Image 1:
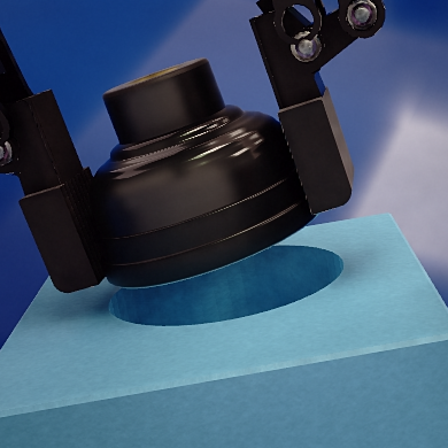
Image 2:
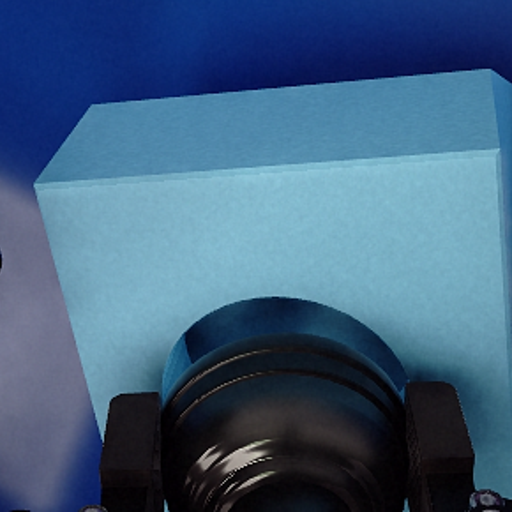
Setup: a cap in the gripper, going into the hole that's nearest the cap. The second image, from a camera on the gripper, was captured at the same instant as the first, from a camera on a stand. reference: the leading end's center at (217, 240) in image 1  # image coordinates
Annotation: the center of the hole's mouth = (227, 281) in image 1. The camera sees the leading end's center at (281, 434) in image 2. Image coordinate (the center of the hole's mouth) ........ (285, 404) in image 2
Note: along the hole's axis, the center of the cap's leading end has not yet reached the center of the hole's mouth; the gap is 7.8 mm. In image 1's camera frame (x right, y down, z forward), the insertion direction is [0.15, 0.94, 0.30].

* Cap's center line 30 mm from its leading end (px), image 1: (156, 82)
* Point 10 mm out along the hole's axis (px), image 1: (217, 229)
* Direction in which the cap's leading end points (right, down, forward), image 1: [0.31, 0.90, 0.29]
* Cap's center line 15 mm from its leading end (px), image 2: (286, 498)
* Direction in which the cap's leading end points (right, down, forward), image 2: [-0.02, -0.45, 0.89]
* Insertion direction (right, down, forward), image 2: [0.15, -0.45, 0.88]
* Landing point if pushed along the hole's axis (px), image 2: (287, 405)
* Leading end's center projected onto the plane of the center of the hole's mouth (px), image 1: (225, 281)

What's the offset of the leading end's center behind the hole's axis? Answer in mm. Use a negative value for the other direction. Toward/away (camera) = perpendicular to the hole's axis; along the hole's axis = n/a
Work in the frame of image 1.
0.2

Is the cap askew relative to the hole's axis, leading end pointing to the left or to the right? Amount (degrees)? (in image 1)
Right, 10°

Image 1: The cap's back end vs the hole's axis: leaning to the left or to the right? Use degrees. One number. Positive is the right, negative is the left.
-10

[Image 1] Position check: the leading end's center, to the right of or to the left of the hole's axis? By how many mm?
Left, 0.3 mm
